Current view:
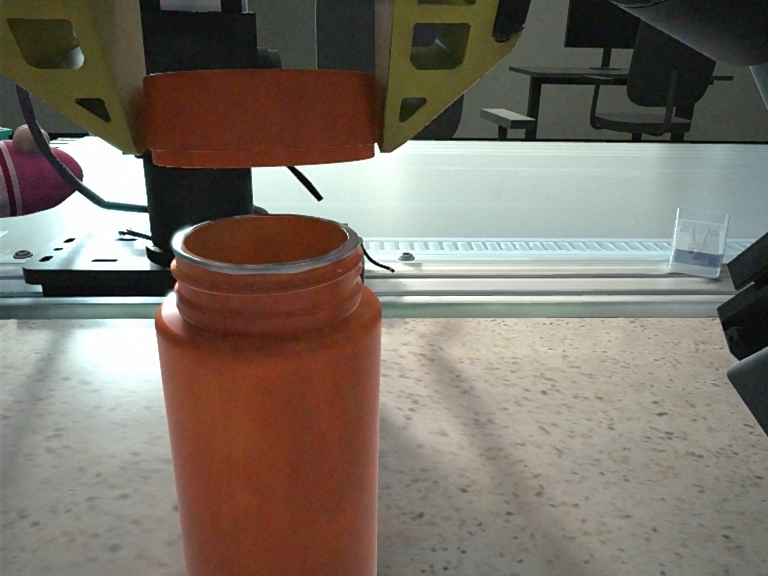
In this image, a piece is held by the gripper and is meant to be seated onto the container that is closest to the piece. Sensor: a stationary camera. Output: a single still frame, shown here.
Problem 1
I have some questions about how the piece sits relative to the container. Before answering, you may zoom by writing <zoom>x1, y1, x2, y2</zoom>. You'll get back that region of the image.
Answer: <zoom>20, 0, 400, 380</zoom>
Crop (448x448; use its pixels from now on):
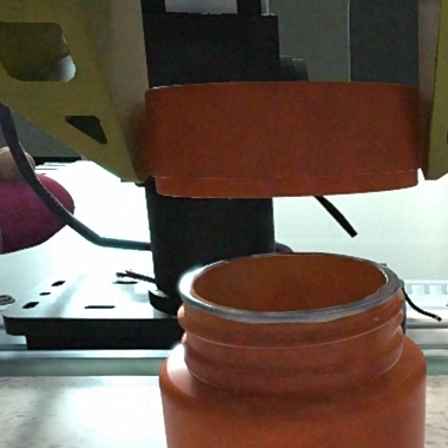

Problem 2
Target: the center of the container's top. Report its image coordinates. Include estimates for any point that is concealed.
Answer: (291, 279)

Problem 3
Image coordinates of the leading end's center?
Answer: (291, 187)

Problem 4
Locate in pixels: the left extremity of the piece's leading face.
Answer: (158, 191)

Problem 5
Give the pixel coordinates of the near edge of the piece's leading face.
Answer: (291, 197)

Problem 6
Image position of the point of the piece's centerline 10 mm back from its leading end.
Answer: (287, 134)

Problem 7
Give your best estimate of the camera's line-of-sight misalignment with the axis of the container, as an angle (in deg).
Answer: 73

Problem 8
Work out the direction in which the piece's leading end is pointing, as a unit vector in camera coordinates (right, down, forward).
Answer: [0.02, 0.97, 0.26]

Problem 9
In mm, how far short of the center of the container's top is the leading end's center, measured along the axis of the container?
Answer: 15.6 mm

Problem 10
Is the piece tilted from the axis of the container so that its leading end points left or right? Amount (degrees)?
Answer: 1 degree right

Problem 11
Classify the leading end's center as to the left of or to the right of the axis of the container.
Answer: right

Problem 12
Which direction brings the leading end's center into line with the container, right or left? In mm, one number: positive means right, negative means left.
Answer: -0.7

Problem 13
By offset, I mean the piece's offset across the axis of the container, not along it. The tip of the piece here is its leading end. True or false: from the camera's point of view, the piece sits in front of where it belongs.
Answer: False

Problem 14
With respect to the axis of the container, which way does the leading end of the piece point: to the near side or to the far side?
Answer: near side

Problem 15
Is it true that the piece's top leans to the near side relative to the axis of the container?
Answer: no
